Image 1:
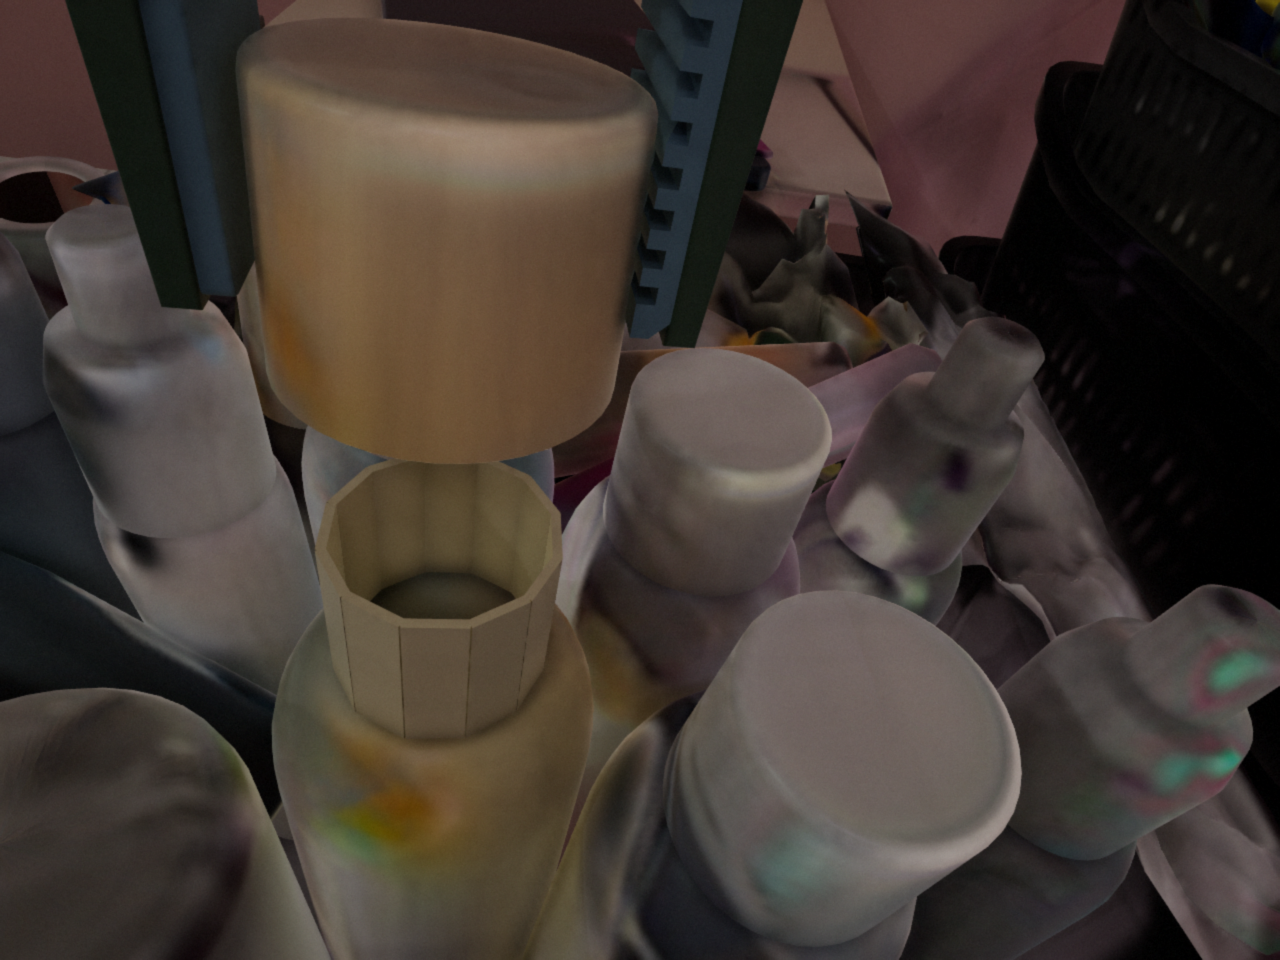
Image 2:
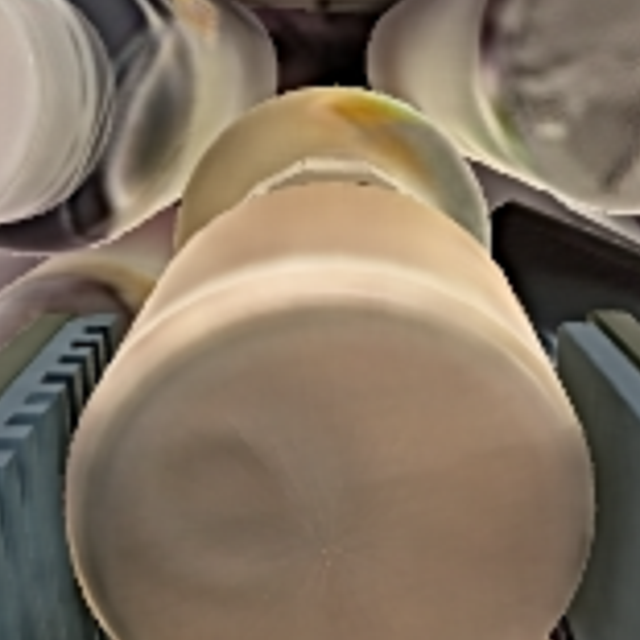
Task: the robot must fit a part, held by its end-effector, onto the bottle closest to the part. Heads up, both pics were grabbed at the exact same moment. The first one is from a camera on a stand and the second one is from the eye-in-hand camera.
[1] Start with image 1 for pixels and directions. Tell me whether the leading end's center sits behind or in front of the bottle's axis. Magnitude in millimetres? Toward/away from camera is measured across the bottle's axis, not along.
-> 2.1 mm behind
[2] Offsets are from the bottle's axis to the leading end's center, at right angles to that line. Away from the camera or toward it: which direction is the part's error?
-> Away from the camera.
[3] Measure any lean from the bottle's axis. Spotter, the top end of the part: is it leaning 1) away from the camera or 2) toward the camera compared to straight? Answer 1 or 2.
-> 1
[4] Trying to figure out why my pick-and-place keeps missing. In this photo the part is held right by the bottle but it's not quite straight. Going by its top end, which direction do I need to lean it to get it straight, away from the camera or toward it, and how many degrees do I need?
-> Toward the camera, 5°
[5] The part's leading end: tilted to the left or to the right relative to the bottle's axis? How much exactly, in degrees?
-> 0°
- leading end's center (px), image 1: [449, 363]
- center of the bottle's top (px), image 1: [444, 530]
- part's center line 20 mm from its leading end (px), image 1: [452, 196]
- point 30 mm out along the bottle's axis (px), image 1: [447, 354]
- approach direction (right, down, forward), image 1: [-0.18, 0.71, 0.68]
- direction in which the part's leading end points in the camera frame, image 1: [-0.17, 0.77, 0.61]
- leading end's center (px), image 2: [333, 377]
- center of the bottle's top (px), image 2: [333, 300]
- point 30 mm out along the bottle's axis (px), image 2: [335, 363]
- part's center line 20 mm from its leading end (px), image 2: [335, 467]
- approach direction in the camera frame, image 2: [0.01, -0.35, 0.94]
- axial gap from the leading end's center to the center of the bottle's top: 27.2 mm
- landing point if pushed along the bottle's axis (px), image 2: [332, 317]
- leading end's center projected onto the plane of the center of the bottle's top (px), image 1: [446, 518]
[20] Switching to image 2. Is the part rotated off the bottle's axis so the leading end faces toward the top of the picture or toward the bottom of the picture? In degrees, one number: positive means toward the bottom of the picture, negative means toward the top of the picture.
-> -5
